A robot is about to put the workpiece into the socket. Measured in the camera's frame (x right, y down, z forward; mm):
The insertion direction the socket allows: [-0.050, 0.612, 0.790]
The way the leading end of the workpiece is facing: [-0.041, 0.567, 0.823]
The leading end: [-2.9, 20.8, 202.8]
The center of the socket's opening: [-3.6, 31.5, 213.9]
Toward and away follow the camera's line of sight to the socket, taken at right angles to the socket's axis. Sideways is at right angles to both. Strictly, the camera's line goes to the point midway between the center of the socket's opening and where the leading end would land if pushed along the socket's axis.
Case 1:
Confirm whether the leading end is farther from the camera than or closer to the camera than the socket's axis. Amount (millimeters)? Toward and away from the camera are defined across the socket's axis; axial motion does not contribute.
Farther, 2 mm
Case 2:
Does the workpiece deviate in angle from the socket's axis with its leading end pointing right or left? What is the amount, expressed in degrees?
0°
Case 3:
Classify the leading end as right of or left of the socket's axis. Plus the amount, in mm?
0 mm
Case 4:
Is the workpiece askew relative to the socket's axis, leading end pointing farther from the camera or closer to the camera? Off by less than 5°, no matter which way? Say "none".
none
